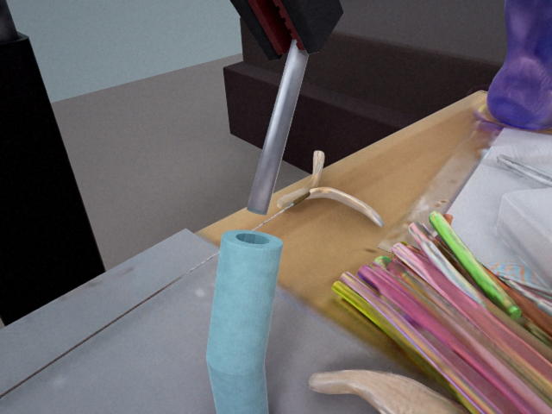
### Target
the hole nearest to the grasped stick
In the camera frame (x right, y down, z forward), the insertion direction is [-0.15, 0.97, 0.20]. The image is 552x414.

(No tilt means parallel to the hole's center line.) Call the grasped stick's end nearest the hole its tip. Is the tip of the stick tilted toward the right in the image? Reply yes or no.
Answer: no

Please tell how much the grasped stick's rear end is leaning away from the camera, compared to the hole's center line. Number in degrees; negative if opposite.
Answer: +23

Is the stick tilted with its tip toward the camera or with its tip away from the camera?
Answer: It's tilted 23° with its tip toward the camera.

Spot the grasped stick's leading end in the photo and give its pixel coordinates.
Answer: (256, 212)

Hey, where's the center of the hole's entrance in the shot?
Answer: (252, 238)

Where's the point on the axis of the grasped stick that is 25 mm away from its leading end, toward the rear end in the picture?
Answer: (275, 140)

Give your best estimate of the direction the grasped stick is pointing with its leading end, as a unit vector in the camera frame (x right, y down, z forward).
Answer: [-0.24, 0.95, -0.20]

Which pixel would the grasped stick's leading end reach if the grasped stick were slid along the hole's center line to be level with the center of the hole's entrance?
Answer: (252, 238)

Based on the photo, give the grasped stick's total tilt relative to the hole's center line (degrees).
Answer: 23
